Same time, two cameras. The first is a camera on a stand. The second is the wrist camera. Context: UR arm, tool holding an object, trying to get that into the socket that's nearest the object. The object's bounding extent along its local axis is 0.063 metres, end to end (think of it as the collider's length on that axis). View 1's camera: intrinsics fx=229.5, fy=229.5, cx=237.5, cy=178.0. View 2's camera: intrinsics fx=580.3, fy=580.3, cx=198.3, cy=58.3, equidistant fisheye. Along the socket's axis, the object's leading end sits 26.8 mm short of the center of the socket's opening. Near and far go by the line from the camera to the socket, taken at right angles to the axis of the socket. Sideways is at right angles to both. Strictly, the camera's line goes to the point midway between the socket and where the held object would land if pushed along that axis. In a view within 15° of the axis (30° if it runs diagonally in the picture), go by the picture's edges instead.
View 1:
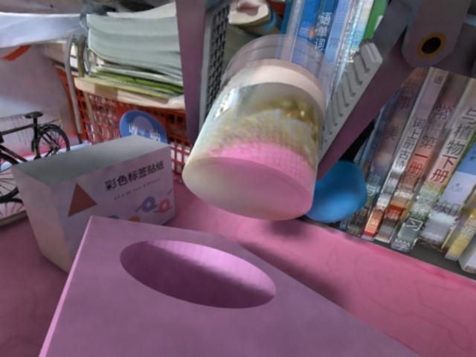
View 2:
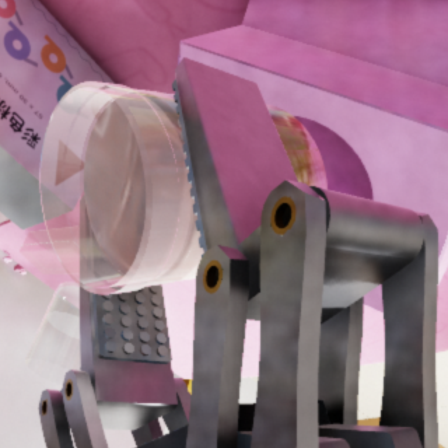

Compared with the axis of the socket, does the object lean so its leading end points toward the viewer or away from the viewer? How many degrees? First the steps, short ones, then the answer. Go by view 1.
If it were straight, the object would be seen about 90° from end-on
It's seen about 112° from end-on
Its rear end leans 112 - 90 = 22° away from the viewer, so its leading end points toward the viewer
=> toward, 22°
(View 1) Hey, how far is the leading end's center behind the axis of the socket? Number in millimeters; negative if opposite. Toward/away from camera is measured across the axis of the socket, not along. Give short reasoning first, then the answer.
View 1: leading end at [242, 197], socket at [200, 264]
View 2: leading end at [260, 183], socket at [299, 186]
Let g be the gap along the axis, d the offset away from view 1's camera, and s the offset to the right in view 1
s ≈ 9.1 mm
In view 1 it looks 27.6 mm out along the axis: 0.96 g + 0.3 d - 0.02 s = 27.6
In view 2 it looks -8.2 mm across the axis (down is positive): -0.99 d - 0.11 s = -8.2
Solving: g = 26.7 mm, d = 7.3 mm
=> 7.3
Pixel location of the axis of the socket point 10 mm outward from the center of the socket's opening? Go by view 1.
[207, 236]
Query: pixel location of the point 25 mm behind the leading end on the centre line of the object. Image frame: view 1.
[257, 146]
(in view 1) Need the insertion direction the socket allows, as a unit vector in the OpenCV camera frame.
[-0.24, 0.97, -0.08]
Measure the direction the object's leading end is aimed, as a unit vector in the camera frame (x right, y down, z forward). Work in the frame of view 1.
[-0.28, 0.86, -0.44]
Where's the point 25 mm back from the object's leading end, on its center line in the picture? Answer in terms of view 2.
[200, 185]
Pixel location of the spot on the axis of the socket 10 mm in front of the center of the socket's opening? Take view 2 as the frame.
[285, 196]
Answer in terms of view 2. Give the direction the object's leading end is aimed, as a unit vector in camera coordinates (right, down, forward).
[0.76, 0.12, 0.63]
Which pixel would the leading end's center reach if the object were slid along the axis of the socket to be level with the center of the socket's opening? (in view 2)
[300, 156]
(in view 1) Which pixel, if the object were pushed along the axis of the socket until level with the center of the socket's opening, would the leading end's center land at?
[225, 264]
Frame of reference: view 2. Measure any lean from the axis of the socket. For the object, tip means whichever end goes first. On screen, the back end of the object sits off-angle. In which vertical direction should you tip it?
Down
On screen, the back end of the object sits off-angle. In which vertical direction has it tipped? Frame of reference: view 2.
Up
